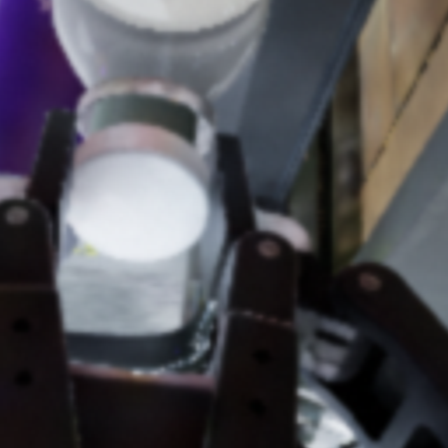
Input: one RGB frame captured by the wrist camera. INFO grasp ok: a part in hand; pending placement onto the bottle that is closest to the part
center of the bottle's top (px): (147, 132)
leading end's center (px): (138, 183)
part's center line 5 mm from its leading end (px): (136, 197)
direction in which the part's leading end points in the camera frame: [0.05, -0.64, 0.77]
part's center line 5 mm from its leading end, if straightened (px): (136, 202)
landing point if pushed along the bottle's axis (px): (145, 131)
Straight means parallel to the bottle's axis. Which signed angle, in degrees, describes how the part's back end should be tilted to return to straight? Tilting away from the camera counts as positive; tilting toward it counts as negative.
+23°
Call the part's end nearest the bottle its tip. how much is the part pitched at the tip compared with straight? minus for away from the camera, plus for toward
-23°
